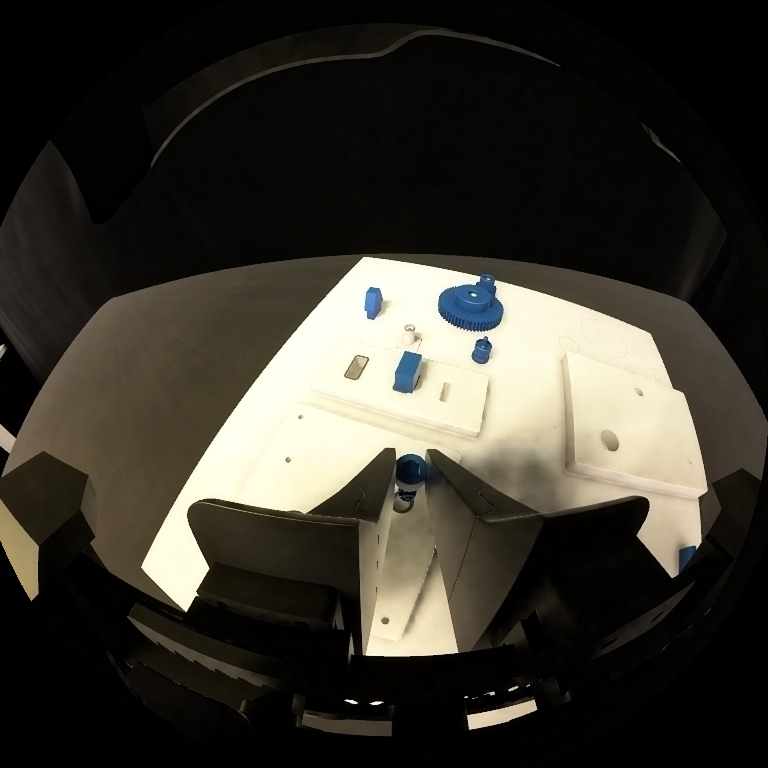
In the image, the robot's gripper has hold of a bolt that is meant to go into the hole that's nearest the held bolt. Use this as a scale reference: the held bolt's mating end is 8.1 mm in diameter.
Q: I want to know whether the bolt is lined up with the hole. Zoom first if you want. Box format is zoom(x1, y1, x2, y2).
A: zoom(350, 450, 450, 550)
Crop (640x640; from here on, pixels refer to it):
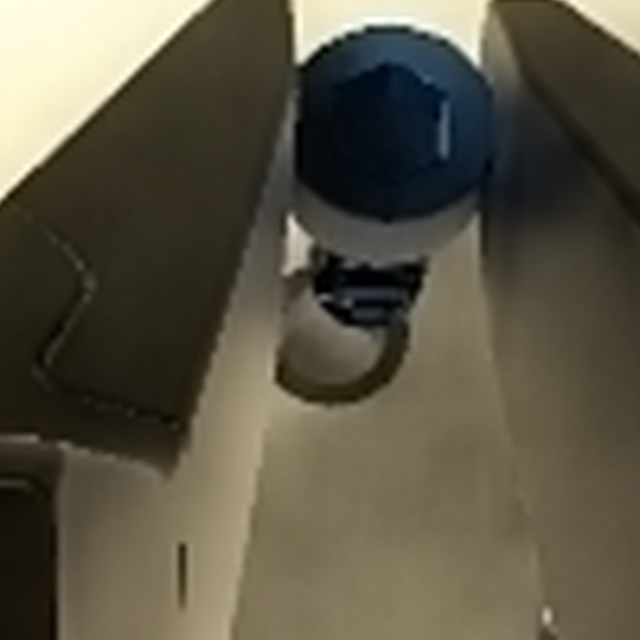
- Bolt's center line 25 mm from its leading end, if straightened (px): (386, 148)
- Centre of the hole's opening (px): (331, 333)
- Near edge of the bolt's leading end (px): (359, 329)
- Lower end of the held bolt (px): (366, 275)
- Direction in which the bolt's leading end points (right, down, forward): [0.02, 0.65, 0.76]
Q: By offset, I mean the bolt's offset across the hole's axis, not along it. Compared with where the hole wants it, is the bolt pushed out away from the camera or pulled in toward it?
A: Pulled in
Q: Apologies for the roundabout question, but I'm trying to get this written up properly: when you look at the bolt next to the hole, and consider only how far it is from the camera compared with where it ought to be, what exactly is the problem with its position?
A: It's too close to the camera
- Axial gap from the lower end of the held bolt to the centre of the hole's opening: 21.8 mm
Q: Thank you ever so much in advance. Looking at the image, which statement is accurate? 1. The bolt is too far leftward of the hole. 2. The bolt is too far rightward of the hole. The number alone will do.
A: 2
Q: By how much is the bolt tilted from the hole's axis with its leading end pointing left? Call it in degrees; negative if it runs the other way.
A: 0
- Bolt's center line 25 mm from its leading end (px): (386, 141)
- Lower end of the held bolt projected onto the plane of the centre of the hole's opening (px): (353, 354)
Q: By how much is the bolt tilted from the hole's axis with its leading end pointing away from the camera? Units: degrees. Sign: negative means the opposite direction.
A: -1
